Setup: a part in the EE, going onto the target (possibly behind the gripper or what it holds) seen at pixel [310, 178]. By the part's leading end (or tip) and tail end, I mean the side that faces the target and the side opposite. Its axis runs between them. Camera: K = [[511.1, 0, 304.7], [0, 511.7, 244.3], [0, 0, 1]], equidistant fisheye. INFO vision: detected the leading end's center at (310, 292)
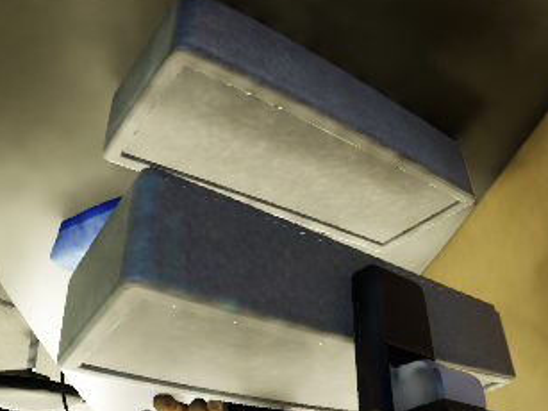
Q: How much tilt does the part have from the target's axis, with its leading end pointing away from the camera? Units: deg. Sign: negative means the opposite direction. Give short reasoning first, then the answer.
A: Leading end at (310, 292)
20 mm back along its center line: (316, 356)
If it were straight, that would be at (316, 358)
The difference has a component of 2.0 px toward the camera
At about 0.93 px/mm, that's 2.0 / 0.93 = 2.2 mm
Its tail end leans asin(2.2 / 20) = 6° that way, so its leading end points away from the camera
Answer: 6
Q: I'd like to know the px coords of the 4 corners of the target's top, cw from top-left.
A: (177, 42), (481, 200), (382, 254), (96, 159)
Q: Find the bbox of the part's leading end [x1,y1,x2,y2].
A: [71, 159, 497, 356]
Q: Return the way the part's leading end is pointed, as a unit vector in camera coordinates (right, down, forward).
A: [-0.08, -0.83, 0.55]
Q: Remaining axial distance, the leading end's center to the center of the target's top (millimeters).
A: 39.9 mm
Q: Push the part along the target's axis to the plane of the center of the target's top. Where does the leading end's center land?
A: (299, 179)
